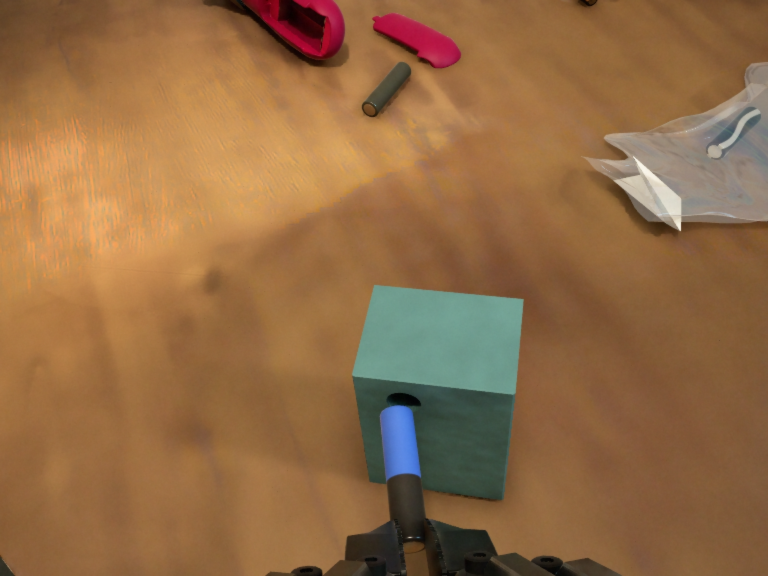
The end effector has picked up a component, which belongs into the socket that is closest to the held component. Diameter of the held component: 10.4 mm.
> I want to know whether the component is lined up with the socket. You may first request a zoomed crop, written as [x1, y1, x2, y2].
[310, 380, 470, 540]
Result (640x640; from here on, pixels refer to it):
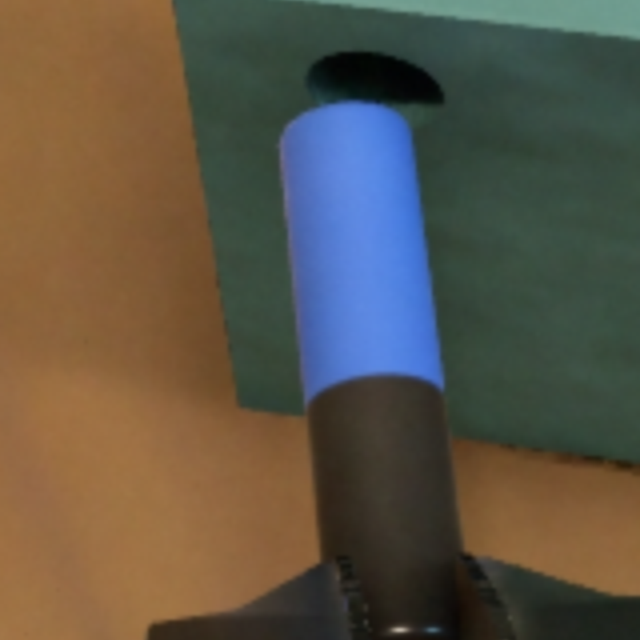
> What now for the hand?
Swing the component's back end 15° left, pivoting on its leading end. Shift the component 2 mm right and 3 mm away from the camera. Then slide it straight in.
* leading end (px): [343, 122]
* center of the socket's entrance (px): [374, 91]
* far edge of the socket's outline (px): [367, 127]
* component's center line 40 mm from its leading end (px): [398, 610]
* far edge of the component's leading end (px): [337, 157]
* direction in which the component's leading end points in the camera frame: [-0.09, -0.76, 0.65]
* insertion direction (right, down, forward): [0.18, -0.75, 0.64]
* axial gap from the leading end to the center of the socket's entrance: 5 mm
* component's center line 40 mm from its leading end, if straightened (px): [248, 604]
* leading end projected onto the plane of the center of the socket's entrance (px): [353, 69]
